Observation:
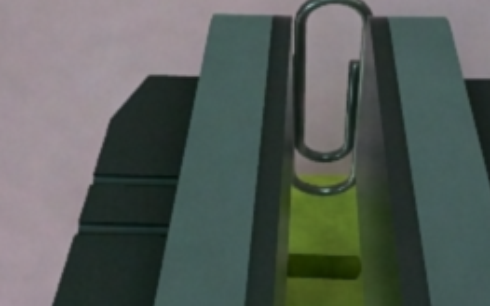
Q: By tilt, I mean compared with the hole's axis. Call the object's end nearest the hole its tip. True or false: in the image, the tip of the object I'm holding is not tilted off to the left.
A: False
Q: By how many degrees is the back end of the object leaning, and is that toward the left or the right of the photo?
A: 12°, toward the right.
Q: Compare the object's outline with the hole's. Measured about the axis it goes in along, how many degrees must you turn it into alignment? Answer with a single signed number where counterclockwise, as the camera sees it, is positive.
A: -9 degrees
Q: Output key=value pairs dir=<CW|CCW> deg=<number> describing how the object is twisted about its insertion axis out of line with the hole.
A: dir=CCW deg=9
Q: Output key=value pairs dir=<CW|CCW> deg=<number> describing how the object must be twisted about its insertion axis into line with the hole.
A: dir=CW deg=9
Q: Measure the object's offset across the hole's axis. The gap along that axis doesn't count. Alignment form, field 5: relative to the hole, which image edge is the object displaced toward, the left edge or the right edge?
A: Right edge
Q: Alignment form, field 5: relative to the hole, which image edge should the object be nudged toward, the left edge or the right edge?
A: Left edge
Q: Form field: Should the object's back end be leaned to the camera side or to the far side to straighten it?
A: The back end should be leaned 5° to the far side.
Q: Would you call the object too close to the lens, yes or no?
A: No
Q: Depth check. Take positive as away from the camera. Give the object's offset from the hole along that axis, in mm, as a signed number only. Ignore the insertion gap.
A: +2
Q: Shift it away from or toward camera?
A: Toward
